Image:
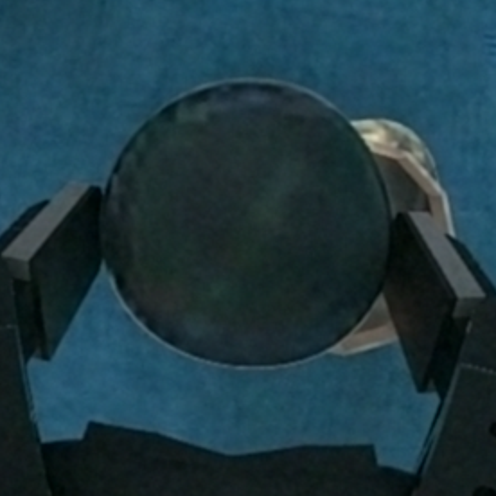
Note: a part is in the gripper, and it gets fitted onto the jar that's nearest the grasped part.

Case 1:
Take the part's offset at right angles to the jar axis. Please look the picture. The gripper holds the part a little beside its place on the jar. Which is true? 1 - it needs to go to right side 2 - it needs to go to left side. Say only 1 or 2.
1
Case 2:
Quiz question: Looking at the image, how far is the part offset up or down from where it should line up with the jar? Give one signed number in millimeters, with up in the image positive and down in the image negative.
+10 mm
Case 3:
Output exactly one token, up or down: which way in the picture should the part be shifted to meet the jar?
down
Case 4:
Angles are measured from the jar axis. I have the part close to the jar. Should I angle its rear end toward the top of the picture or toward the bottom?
Top
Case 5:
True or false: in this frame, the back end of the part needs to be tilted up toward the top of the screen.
True
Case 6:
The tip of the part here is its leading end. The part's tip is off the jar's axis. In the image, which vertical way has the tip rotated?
Up
